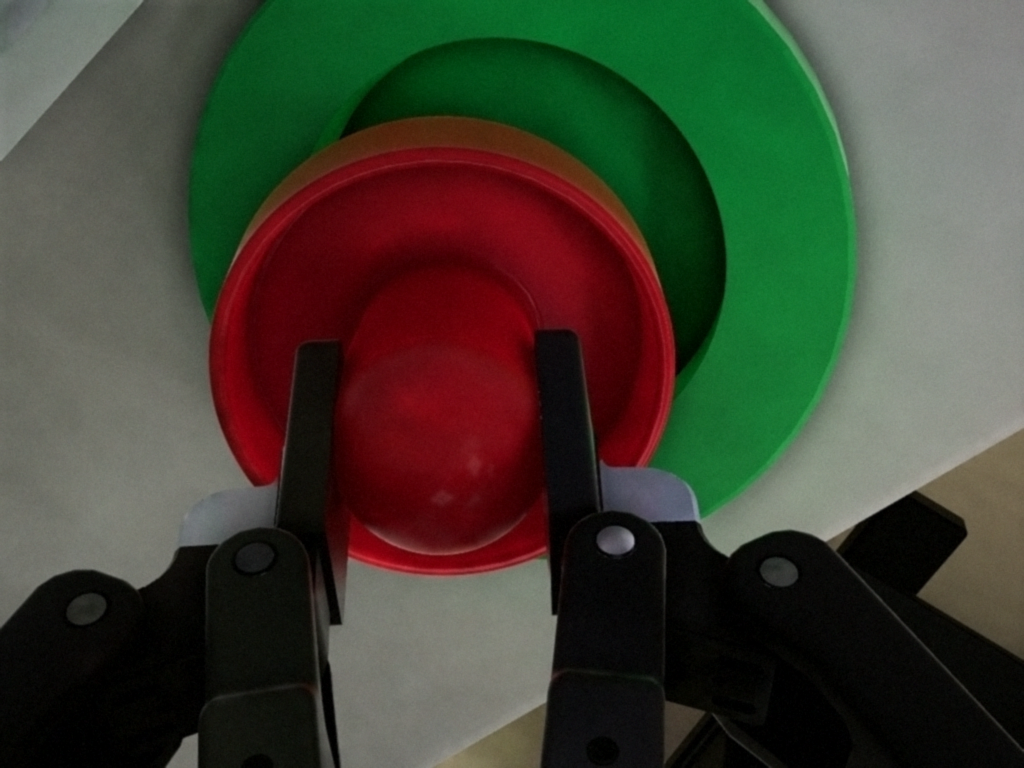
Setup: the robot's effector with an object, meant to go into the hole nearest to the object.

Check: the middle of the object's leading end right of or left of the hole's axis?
left
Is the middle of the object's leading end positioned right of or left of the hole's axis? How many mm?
left, 7.8 mm
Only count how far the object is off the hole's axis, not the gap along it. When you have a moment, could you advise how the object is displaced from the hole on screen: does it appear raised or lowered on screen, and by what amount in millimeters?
Lowered, 9.5 mm
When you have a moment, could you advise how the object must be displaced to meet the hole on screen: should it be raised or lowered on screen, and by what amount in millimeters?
Raised, 9.5 mm
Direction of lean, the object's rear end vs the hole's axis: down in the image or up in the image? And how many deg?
down, 1°
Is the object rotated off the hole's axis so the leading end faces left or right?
left
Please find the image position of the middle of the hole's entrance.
[502, 265]
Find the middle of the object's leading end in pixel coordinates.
[445, 331]
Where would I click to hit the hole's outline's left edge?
[294, 251]
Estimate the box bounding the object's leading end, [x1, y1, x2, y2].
[227, 115, 661, 519]
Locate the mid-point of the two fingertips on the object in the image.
[441, 380]
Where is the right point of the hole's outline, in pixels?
[725, 280]
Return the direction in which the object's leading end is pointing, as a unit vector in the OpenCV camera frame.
[-0.03, -0.41, 0.91]
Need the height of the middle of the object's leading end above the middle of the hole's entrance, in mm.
9.6 mm
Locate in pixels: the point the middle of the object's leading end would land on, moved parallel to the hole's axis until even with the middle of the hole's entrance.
[460, 313]
